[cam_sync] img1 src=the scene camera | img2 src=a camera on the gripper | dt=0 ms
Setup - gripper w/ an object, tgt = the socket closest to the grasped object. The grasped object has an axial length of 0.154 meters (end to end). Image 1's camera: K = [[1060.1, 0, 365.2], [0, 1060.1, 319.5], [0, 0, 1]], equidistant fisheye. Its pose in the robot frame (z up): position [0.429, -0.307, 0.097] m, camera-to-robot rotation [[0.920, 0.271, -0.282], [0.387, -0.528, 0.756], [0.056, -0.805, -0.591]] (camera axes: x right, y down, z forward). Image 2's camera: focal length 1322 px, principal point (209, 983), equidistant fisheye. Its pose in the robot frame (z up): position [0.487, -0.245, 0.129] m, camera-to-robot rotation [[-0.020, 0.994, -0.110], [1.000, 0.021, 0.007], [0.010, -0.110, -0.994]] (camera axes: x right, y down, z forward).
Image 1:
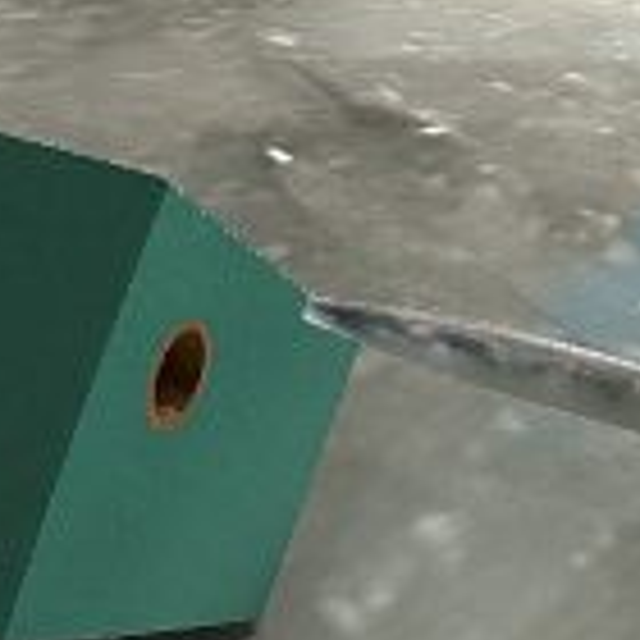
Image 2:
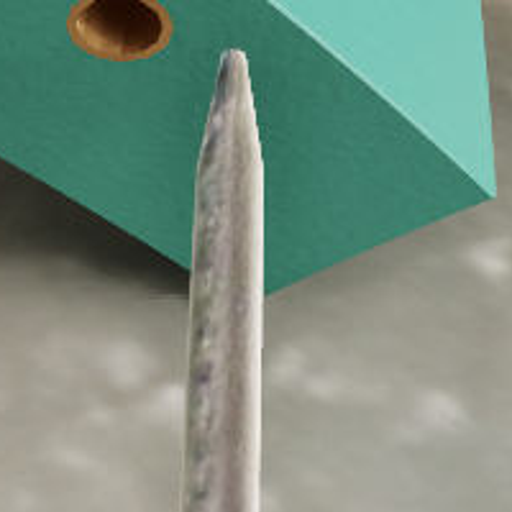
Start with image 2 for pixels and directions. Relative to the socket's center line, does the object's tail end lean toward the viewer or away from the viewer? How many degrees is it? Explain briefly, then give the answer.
If it were straight, the object would be seen about 44° from end-on
It's seen about 42° from end-on
Its tail end leans 44 - 42 = 2° toward the viewer, so its leading end points away from the viewer
So: toward, 2 deg
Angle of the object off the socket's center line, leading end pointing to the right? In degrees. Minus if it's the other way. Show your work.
Leading end at (233, 57)
30 mm back along its center line: (225, 326)
If it were straight, that would be at (215, 333)
The difference has a component of 8.8 px to the right
At about 13.9 px/mm, that's 8.8 / 13.9 = 0.6 mm
Its tail end leans asin(0.6 / 30) = 1° that way, so its leading end points to the left
So: -1
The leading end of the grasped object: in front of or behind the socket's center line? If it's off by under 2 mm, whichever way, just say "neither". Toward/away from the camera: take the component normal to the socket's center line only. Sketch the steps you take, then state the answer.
Image 2: leading end at (233, 57), socket at (119, 26)
Image 1: leading end at (309, 308), socket at (179, 375)
Let g be the gap along the axis, d the offset away from image 2's camera, and s the offset to the right in image 2
s ≈ 9.9 mm
In image 2 it looks 1.5 mm out along the axis: 0.68 g + 0.73 d - 0.04 s = 1.5
In image 1 it looks -8.6 mm across the axis (down is positive): 0.76 d - 0.65 s = -8.6
Solving: g = 5.8 mm, d = -2.8 mm
So: in front
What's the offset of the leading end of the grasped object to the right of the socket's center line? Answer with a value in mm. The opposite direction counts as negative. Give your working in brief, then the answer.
Leading end at (233, 57), socket at (119, 26)
Gap along the axis ≈ 6.0 mm
Pushed straight in, it lands at (236, 12)
Its miss has a component of 115.2 px to the right
Scale that way ≈ 11.64 px/mm
Offset = 115.2 / 11.64 = 9.9 mm
So: 9.9
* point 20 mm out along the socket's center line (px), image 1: (419, 461)
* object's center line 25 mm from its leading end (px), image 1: (612, 391)
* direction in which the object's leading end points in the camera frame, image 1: [-0.92, -0.25, 0.31]
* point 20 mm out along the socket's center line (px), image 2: (97, 186)
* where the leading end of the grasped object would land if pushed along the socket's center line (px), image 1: (244, 287)
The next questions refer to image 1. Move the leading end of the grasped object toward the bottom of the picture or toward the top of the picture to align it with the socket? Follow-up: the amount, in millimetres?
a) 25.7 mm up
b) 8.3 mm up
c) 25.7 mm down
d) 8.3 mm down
d
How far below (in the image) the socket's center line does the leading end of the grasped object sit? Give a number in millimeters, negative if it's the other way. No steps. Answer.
-8.3
